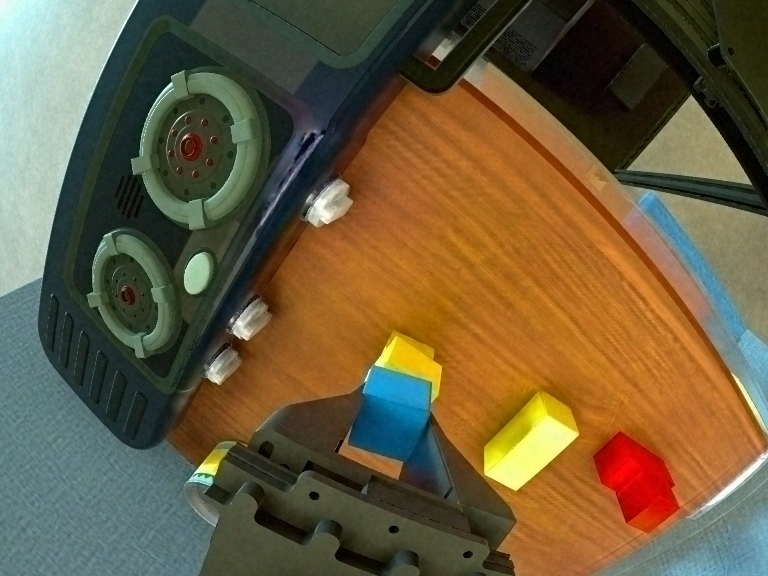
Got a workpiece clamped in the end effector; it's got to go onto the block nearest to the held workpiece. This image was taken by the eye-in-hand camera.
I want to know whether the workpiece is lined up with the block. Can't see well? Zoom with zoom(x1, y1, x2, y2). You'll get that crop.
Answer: zoom(310, 280, 490, 460)
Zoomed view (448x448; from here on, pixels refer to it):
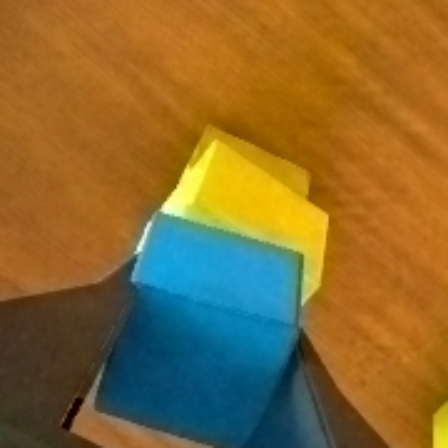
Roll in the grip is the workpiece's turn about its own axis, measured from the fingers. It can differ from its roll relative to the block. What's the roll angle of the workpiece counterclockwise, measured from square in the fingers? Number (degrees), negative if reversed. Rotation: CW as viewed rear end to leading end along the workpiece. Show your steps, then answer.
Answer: Across its leading end, its midline runs from (137, 269) to (283, 313)
Square in the fingers, that would run from (141, 259) to (278, 323)
So it's rolled about 10° counterclockwise
Answer: 10
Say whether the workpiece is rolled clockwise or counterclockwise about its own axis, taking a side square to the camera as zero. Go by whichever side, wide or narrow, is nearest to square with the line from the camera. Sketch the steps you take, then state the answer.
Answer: Across its leading end, its midline runs from (137, 269) to (283, 313)
Square to the camera, that would run from (136, 274) to (284, 309)
So it's rolled about 4° clockwise
Answer: clockwise
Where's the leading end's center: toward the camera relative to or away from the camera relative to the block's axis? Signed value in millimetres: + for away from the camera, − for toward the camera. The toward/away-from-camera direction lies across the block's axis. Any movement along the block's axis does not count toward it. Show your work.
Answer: Leading end at (210, 292), block at (215, 292)
Gap along the axis ≈ 2.9 mm
Pushed straight on, it lands at (213, 284)
Its miss has a component of 7.1 px toward the camera
Scale that way ≈ 4.12 px/mm
Offset = 7.1 / 4.12 = 1.7 mm
Answer: -1.7
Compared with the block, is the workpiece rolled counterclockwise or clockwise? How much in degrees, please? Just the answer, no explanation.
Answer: counterclockwise, 19 degrees
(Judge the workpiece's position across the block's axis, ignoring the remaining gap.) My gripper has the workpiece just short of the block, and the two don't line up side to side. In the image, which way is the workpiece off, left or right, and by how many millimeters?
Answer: Left, 0.9 mm
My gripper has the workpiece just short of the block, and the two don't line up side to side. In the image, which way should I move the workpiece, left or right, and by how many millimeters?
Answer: Right, 0.9 mm
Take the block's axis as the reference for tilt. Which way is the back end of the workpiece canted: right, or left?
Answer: It's canted right.
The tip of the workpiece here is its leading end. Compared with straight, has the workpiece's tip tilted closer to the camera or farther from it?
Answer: Farther from the camera.
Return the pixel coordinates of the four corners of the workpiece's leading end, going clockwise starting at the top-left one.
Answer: (155, 206), (305, 251), (261, 370), (120, 328)
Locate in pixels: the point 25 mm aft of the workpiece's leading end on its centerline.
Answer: (193, 360)
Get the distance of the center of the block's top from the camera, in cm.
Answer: 19.5 cm
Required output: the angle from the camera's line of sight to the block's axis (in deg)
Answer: 35 degrees
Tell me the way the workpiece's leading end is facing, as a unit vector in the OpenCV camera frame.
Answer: [0.14, -0.22, 0.97]
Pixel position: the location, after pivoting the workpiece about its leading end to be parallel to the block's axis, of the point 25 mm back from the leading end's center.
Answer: (184, 370)
